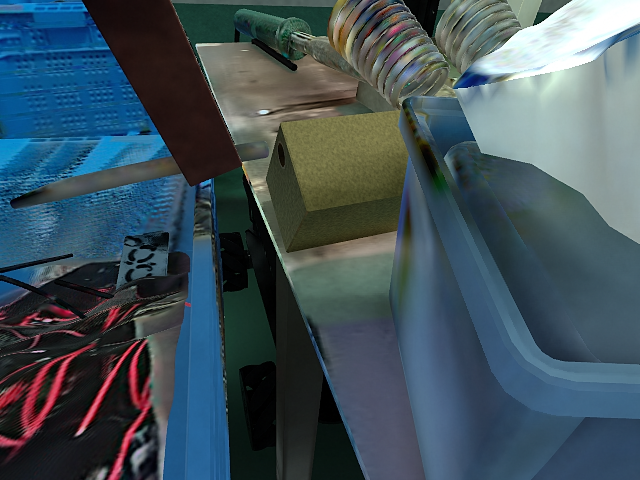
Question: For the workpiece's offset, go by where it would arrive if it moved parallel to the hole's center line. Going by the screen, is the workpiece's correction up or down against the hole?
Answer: The correction is down on the screen.

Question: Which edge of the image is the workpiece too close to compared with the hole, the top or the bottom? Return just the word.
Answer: top

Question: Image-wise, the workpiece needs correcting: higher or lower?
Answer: Lower

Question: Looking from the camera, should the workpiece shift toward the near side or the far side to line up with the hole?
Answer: Far side

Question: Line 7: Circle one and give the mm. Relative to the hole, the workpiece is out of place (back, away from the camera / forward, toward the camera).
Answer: Forward, toward the camera, 2.1 mm

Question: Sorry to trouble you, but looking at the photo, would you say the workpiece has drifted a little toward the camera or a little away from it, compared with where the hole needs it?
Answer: toward

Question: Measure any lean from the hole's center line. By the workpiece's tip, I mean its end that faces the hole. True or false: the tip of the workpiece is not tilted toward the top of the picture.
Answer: False

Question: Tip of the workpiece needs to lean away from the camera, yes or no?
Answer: Yes

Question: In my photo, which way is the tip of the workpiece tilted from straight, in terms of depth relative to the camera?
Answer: Toward the camera

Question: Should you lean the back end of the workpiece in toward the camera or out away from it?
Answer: toward
